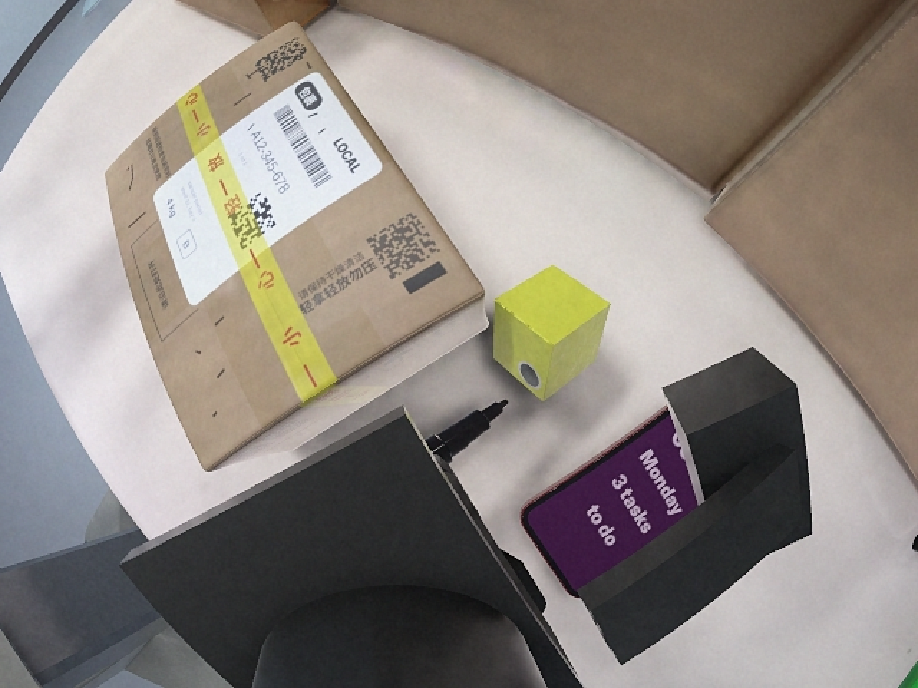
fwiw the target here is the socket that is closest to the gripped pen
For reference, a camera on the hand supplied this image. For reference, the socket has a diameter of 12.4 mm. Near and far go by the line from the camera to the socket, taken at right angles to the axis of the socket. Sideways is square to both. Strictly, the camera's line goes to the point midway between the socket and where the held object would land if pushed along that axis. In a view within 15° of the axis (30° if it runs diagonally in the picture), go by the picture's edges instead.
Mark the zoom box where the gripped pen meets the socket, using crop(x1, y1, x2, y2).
crop(420, 300, 590, 470)
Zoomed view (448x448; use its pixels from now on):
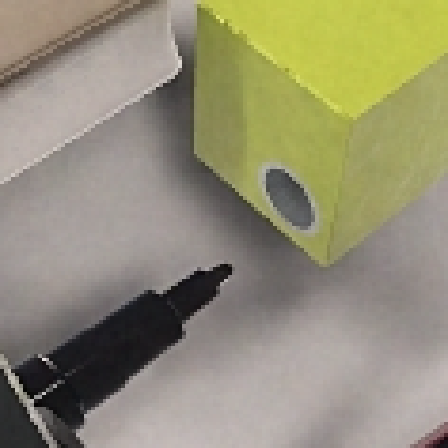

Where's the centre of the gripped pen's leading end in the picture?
[232, 264]

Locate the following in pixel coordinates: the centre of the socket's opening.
[288, 198]

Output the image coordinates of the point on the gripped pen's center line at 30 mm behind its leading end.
[92, 366]

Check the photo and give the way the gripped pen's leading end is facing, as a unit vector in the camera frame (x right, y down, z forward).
[0.78, -0.50, 0.38]

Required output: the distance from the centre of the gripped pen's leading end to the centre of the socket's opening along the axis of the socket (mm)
17 mm

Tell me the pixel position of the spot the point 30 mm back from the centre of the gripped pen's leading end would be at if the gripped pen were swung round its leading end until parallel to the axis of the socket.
[91, 364]

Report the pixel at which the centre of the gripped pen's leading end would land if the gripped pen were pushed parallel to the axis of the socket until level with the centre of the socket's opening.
[305, 211]

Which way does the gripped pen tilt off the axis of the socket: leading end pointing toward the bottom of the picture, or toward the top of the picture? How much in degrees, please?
up, 1 degree
